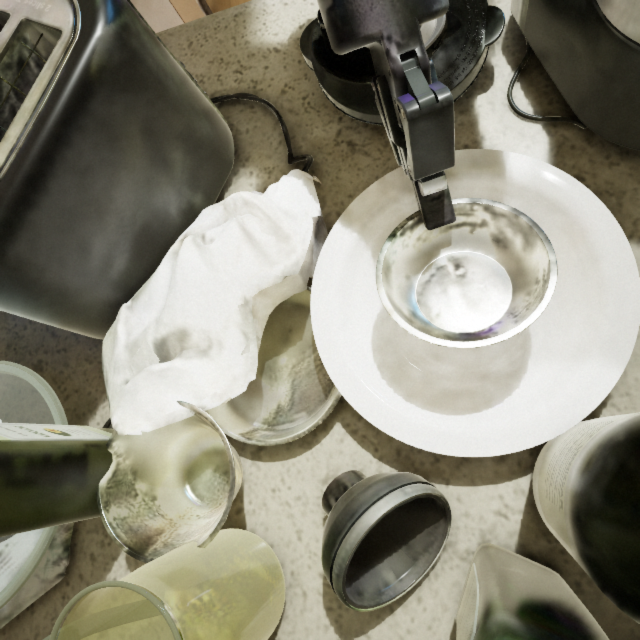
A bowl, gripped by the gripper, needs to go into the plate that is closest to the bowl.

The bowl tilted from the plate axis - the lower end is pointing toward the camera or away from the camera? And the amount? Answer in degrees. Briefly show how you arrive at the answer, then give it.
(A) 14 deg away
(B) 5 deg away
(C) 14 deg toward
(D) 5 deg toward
Lower end at (462,291)
30 mm back along its center line: (462,268)
If it were straight, that would be at (462,278)
The difference has a component of 10.4 px away from the camera
At about 1.45 px/mm, that's 10.4 / 1.45 = 7.2 mm
Its tail end leans asin(7.2 / 30) = 14° that way, so its lower end points toward the camera
So: C
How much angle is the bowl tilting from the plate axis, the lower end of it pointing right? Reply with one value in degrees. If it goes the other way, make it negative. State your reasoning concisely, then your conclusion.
Lower end at (462,291)
30 mm back along its center line: (462,268)
If it were straight, that would be at (462,278)
The difference has a component of 0.9 px right
At about 1.57 px/mm, that's 0.9 / 1.57 = 0.6 mm
Its tail end leans asin(0.6 / 30) = 1° that way, so its lower end points left
So: -1
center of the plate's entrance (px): (462,293)
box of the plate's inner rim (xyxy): [330, 167, 615, 432]
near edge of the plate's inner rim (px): (469,434)
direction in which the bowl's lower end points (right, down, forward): [0.24, 0.45, 0.86]
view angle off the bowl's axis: 29 deg
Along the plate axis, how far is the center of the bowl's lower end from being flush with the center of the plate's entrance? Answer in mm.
Hard to tell at this size: probably 0 to 16 mm. A closer look would help.
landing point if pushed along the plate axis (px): (463,294)
